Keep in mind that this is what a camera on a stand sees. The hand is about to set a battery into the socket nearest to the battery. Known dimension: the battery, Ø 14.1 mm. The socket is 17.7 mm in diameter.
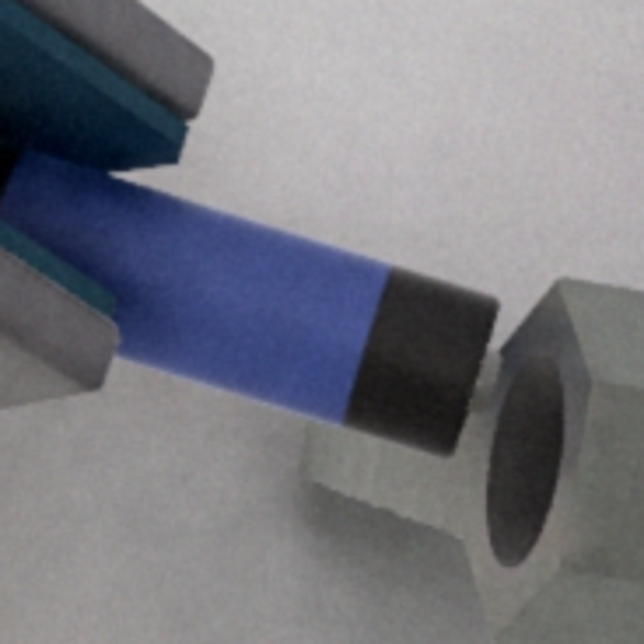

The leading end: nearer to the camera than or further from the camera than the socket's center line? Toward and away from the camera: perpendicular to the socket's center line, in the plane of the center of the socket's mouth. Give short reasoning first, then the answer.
Leading end at (494, 385), socket at (524, 459)
Gap along the axis ≈ 1.5 mm
Pushed straight in, it lands at (510, 388)
Its miss has a component of 25.5 px further from the camera
Scale that way ≈ 3.94 px/mm
Offset = 25.5 / 3.94 = 6.5 mm
=> further

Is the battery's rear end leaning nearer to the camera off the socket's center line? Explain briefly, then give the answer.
If it were straight, the battery would be seen about 72° from end-on
It's seen about 90° from end-on
Its rear end leans 90 - 72 = 18° further from the camera, so its leading end points nearer to the camera
=> no

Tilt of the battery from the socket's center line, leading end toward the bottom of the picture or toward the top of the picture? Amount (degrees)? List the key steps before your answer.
Leading end at (494, 385)
30 mm back along its center line: (142, 276)
If it were straight, that would be at (140, 324)
The difference has a component of 50.0 px toward the top of the picture
At about 12.42 px/mm, that's 50.0 / 12.42 = 4.0 mm
Its rear end leans asin(4.0 / 30) = 8° that way, so its leading end points toward the bottom of the picture
=> 8 degrees down

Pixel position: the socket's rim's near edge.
(560, 466)

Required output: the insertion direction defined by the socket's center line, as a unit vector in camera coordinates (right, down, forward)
[0.92, 0.15, 0.36]

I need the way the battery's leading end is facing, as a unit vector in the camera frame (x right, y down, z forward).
[0.95, 0.30, 0.04]

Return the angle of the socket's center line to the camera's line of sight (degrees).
71
